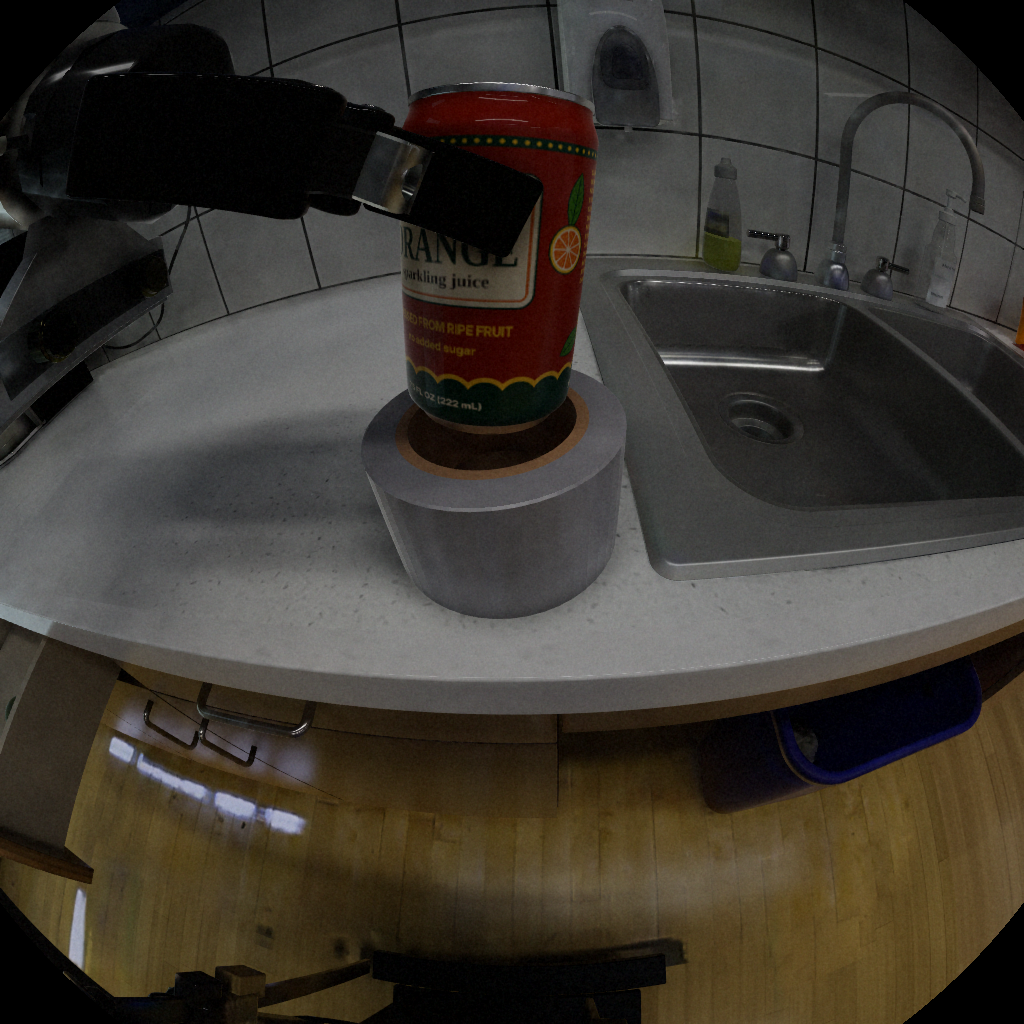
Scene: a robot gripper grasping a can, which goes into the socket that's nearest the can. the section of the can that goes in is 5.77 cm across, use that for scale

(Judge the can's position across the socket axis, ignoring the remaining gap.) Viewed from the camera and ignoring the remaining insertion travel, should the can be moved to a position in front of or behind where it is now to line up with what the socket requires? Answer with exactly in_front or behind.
in_front

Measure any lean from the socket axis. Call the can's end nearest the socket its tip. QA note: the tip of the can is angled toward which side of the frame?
Left

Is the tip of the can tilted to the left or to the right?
The tip is tilted to the left.
